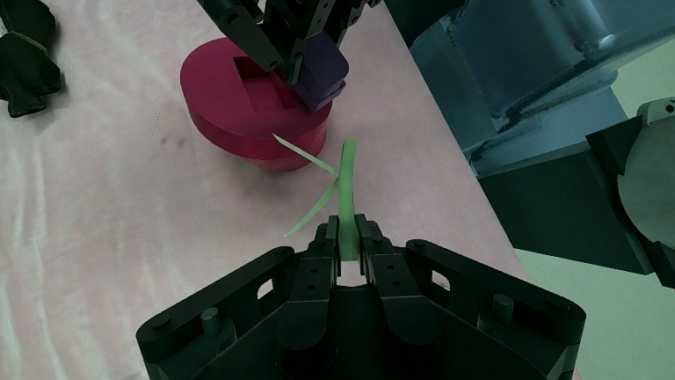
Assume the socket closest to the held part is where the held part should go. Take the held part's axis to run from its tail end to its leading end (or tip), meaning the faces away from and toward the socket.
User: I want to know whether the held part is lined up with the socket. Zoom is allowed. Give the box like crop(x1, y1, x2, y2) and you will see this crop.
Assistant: crop(220, 0, 420, 200)
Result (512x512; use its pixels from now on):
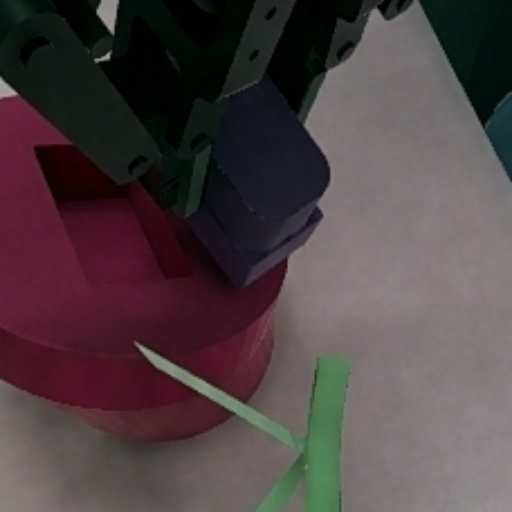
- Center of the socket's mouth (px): (111, 209)
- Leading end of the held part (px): (215, 186)
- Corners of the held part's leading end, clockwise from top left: (114, 127), (192, 80), (308, 240), (238, 291)
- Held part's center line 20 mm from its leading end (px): (226, 151)
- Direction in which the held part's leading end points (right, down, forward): [-0.28, 0.04, 0.96]
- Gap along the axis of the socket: 19 mm
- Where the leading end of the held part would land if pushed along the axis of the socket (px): (206, 233)
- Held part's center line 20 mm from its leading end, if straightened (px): (227, 128)
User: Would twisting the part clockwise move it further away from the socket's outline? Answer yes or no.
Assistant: No
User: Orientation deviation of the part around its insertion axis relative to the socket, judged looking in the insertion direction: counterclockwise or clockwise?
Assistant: counterclockwise
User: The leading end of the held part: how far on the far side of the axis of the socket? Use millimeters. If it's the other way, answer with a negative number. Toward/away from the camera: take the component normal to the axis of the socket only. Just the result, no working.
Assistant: -1
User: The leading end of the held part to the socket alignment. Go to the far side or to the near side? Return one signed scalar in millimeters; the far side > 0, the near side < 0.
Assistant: 1
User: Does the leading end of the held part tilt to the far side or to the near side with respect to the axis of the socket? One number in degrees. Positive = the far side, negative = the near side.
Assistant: 25
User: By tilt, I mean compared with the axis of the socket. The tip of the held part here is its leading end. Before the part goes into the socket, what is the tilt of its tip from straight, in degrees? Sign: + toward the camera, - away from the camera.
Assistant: -25°
